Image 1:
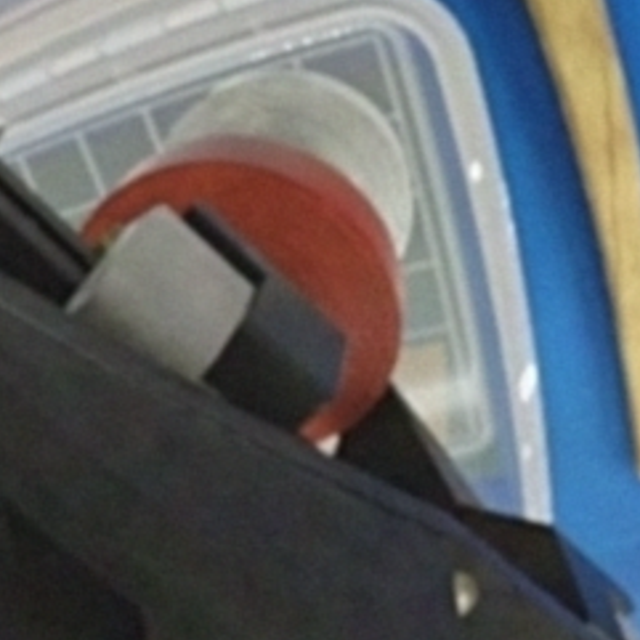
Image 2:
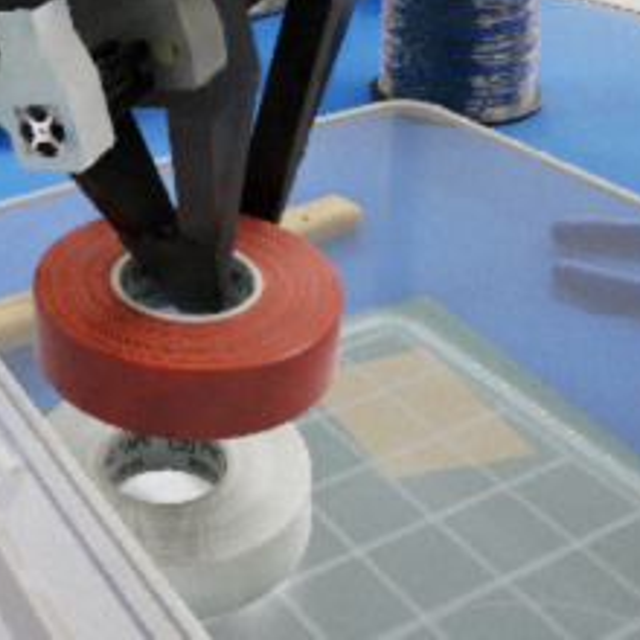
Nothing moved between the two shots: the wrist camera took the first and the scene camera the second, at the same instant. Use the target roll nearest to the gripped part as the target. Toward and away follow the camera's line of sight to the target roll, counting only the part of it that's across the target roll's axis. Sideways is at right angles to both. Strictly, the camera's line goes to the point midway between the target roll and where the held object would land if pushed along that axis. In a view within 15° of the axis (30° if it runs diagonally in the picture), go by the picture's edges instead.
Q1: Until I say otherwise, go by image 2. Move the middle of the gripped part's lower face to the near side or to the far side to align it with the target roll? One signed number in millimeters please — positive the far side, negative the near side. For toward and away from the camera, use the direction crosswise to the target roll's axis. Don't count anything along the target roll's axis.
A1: 1.7
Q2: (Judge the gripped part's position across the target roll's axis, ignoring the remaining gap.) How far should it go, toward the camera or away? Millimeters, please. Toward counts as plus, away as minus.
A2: -1.7 mm
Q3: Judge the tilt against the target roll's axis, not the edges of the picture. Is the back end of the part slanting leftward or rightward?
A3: It slants rightward.
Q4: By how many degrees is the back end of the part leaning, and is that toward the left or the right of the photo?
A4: 3°, toward the right.
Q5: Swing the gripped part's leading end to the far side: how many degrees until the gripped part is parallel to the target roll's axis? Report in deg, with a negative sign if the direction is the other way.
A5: -1
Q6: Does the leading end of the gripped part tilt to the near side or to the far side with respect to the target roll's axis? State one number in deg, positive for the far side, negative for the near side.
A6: 1
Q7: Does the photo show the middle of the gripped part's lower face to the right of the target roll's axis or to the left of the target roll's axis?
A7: right
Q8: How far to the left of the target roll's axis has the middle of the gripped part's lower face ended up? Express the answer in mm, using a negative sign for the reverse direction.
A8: -5.8
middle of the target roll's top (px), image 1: [277, 210]
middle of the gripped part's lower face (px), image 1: [243, 286]
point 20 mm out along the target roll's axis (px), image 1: [265, 238]
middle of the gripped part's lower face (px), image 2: [184, 343]
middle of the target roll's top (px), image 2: [164, 459]
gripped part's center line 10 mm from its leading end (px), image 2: [185, 307]
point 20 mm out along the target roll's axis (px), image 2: [162, 392]
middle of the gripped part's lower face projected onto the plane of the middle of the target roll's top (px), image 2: [187, 463]
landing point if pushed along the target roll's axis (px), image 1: [267, 227]
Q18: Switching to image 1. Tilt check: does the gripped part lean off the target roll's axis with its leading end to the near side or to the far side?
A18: near side
